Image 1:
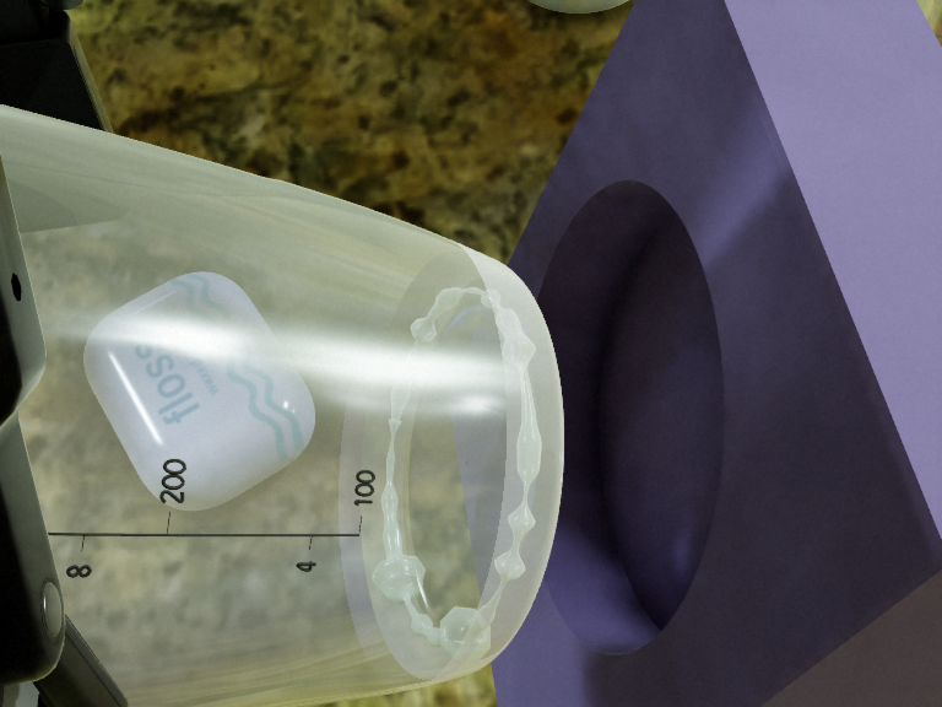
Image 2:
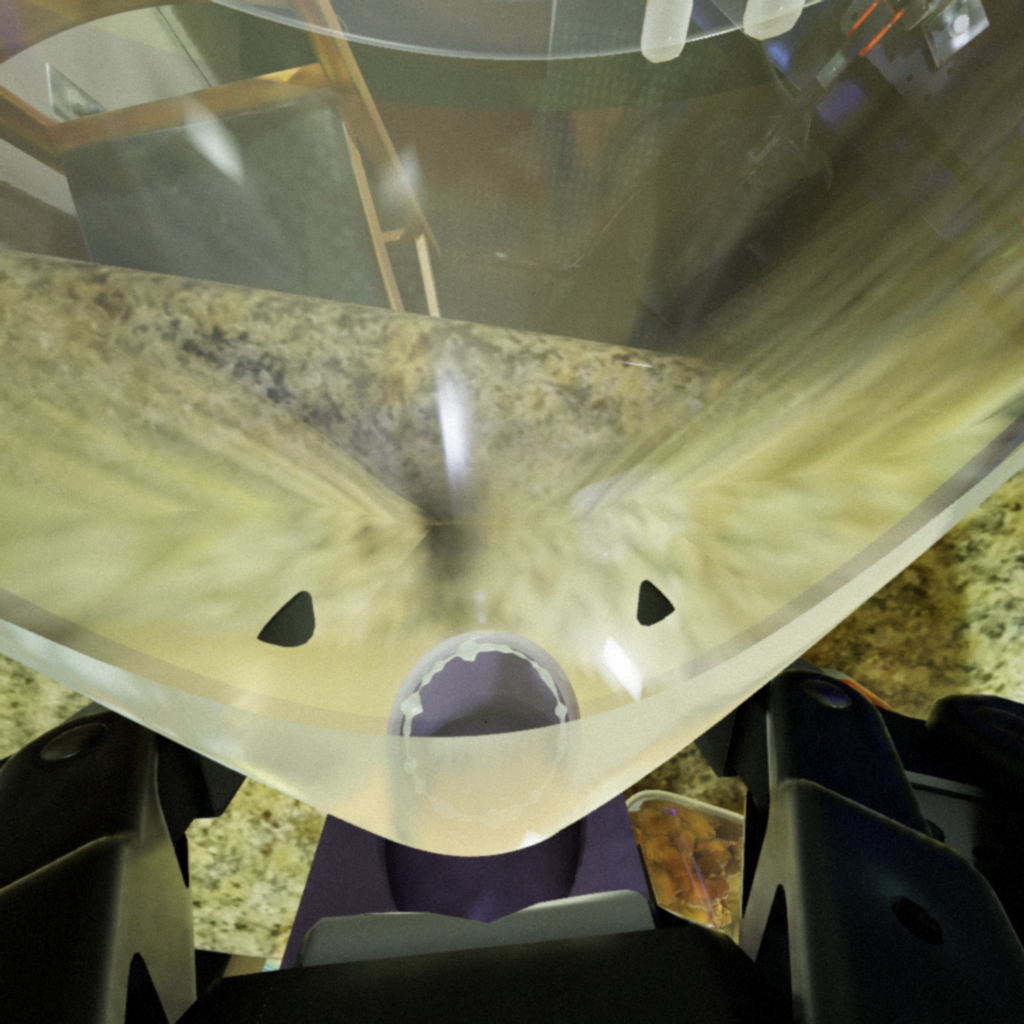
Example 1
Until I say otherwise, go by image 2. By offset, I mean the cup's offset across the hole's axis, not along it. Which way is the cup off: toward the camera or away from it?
Away from the camera, 16.4 mm.

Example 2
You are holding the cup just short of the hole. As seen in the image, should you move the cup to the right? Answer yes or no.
No

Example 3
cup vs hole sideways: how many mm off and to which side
0.9 mm, right

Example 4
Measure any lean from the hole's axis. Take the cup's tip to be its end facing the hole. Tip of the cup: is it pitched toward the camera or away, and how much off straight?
Away, 6.5°
